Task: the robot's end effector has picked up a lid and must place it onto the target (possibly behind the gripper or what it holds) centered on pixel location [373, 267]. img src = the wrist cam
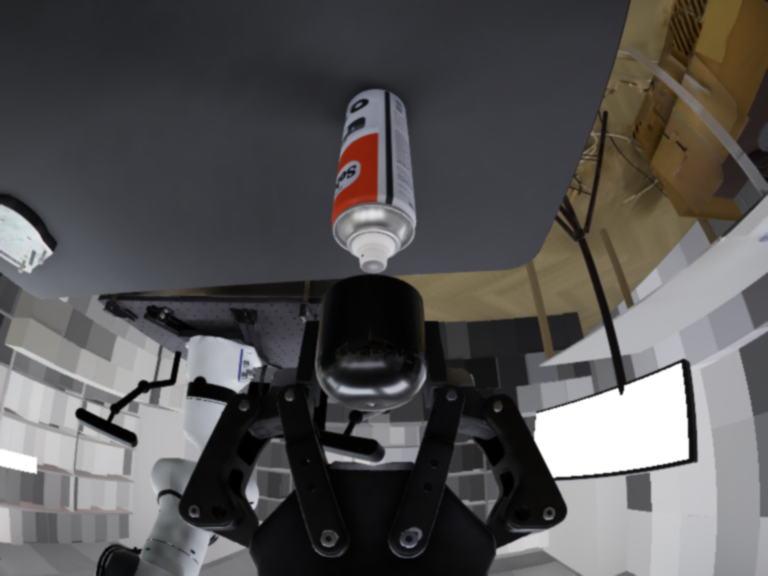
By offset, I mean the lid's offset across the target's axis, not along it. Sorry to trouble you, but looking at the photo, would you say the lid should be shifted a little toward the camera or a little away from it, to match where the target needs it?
away

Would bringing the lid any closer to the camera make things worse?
Yes

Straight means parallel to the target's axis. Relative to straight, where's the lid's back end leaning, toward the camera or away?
It's leaning toward the camera.

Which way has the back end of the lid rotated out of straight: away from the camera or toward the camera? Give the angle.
Toward the camera, 9°

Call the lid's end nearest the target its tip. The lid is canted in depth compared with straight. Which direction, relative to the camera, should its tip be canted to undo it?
Toward the camera
